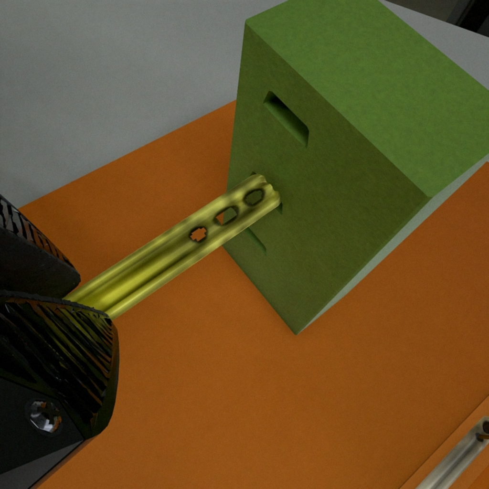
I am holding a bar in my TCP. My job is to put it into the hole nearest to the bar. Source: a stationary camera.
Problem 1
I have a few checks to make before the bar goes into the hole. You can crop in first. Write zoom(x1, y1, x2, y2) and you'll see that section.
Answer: zoom(120, 100, 360, 340)
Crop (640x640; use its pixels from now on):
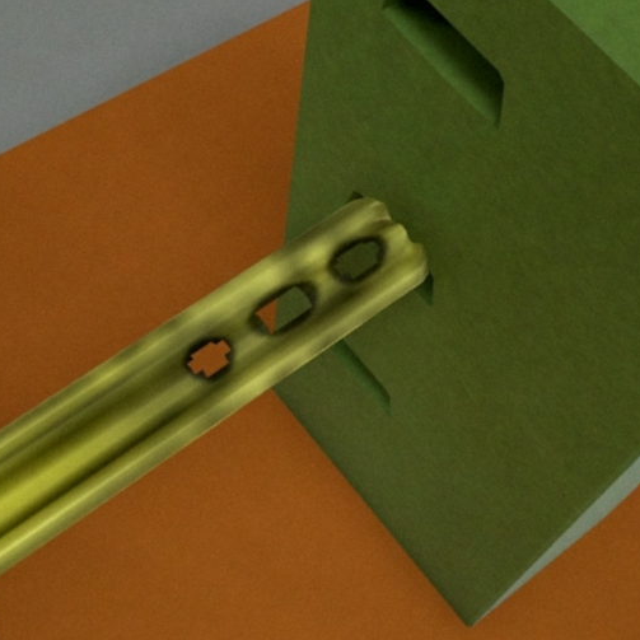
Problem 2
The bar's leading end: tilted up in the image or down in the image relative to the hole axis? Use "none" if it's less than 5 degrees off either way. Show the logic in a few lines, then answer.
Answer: Leading end at (402, 227)
50 mm back along its center line: (45, 467)
If it were straight, that would be at (41, 459)
The difference has a component of 8.7 px down in the image
At about 9.49 px/mm, that's 8.7 / 9.49 = 0.9 mm
Its back end leans asin(0.9 / 50) = 1° that way, so its leading end points up in the image
Final answer: none
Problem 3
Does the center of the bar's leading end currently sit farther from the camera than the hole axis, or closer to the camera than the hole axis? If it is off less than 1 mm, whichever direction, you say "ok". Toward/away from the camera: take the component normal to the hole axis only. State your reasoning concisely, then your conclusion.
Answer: Leading end at (402, 227), hole at (389, 245)
Gap along the axis ≈ 2.6 mm
Pushed straight in, it lands at (418, 217)
Its miss has a component of 39.1 px closer to the camera
Scale that way ≈ 3.62 px/mm
Offset = 39.1 / 3.62 = 10.8 mm
Final answer: Closer
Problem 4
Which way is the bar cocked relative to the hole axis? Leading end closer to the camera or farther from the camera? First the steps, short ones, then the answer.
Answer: Leading end at (402, 227)
50 mm back along its center line: (45, 467)
If it were straight, that would be at (41, 459)
The difference has a component of 1.4 px farther from the camera
At about 0.82 px/mm, that's 1.4 / 0.82 = 1.7 mm
Its back end leans asin(1.7 / 50) = 2° that way, so its leading end points closer to the camera
Final answer: Closer
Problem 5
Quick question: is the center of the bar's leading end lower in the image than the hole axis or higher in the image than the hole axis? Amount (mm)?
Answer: 1.0 mm higher
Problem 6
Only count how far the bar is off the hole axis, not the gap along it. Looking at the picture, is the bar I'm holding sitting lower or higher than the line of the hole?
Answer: higher
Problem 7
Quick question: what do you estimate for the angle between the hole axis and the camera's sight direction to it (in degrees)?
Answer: 64
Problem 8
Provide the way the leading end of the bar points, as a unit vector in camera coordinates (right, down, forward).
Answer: [0.78, -0.55, 0.30]
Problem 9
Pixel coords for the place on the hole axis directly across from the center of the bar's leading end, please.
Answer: (374, 255)
